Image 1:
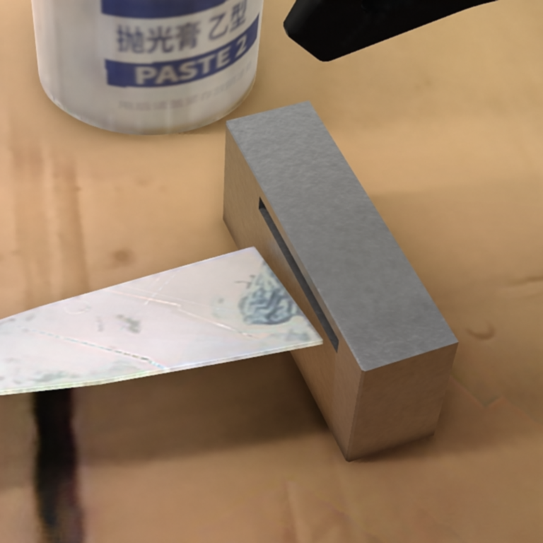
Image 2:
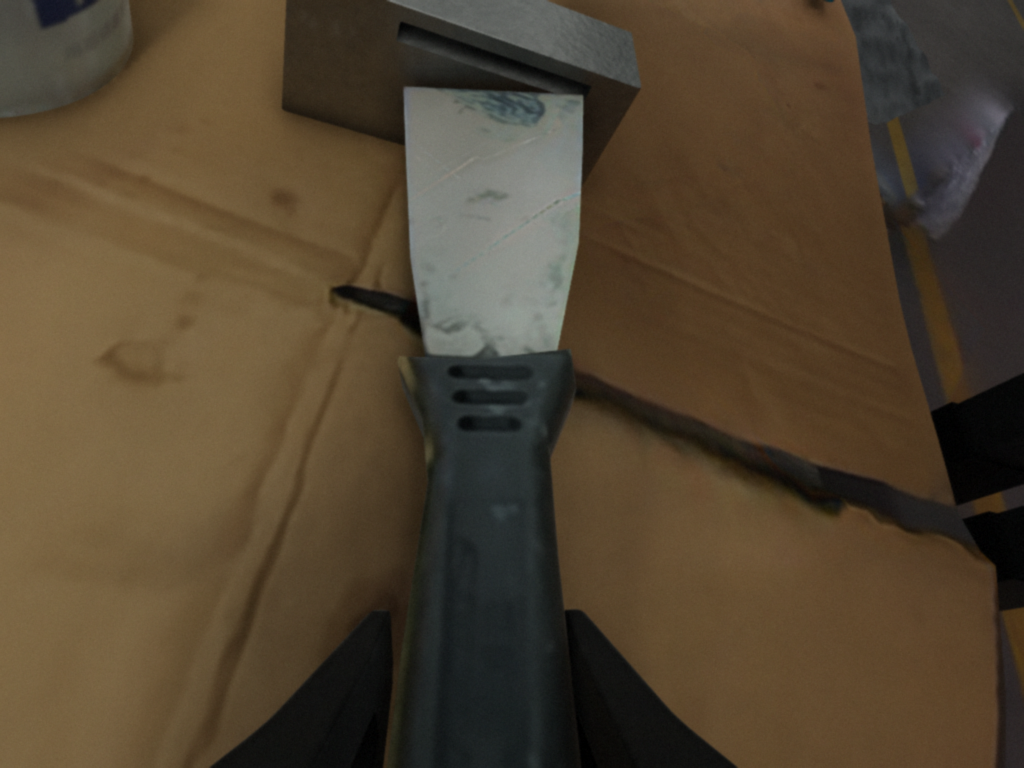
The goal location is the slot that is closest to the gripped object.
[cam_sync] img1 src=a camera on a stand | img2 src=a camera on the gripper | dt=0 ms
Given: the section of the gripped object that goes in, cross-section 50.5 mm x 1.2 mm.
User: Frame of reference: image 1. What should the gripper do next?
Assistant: Tilt the gripped object's tail end 3° toward the bottom of the picture, pivoting on its leading end. Turn it 17° clockwise, as seen from its tail end. Shift the gripped object 4.7 mm toward the top of the picture and 4.5 mm toward the viewer. Then push it straight in.
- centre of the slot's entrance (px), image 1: (296, 271)
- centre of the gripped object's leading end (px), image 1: (287, 292)
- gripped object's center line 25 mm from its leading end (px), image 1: (201, 311)
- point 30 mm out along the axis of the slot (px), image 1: (193, 301)
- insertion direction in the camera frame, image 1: [0.92, -0.26, 0.28]
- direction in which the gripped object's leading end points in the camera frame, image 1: [0.93, -0.20, 0.31]
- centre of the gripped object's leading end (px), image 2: (493, 92)
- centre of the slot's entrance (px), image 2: (497, 64)
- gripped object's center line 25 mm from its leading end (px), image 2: (492, 147)
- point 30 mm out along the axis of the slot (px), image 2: (497, 137)
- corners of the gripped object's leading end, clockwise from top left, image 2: (403, 86), (583, 94), (582, 98), (403, 90)
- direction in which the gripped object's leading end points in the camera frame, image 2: [-0.01, -0.84, 0.55]
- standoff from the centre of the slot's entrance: 2.9 mm
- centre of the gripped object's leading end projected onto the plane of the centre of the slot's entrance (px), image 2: (493, 85)
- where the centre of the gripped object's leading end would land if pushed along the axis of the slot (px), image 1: (296, 289)
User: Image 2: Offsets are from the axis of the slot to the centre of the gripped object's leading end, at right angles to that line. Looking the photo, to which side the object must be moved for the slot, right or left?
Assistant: Right
